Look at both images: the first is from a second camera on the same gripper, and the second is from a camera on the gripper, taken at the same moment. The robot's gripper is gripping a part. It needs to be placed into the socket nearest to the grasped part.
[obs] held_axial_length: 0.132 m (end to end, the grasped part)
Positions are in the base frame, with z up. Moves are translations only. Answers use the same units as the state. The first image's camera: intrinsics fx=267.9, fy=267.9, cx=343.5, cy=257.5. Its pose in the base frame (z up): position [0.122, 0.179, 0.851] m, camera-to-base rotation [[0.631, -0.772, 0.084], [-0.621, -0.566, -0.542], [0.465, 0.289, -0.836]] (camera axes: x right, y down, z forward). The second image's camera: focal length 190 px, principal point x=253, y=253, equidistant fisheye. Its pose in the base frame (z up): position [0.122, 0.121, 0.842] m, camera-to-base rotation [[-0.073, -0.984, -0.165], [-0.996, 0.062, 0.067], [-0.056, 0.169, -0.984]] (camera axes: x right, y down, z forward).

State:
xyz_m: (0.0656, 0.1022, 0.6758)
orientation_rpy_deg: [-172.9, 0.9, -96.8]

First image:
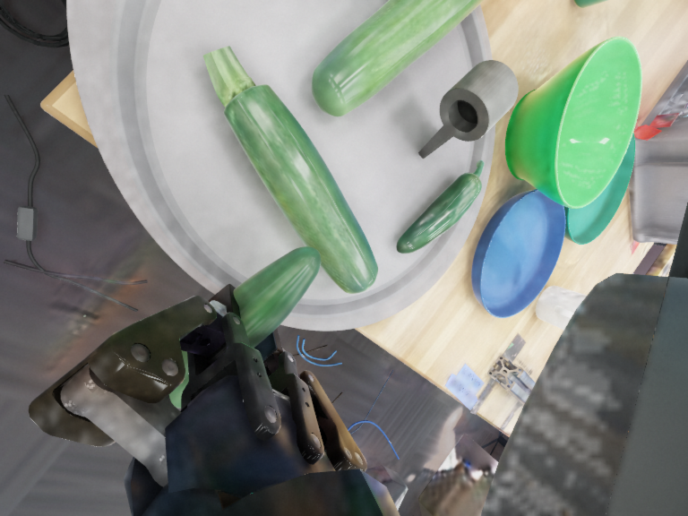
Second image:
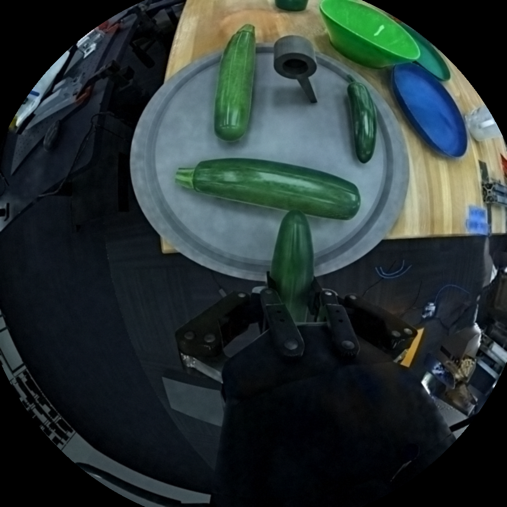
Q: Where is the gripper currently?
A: (0.0656, 0.1022, 0.6758)
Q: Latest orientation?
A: [-172.9, 0.9, -96.8]
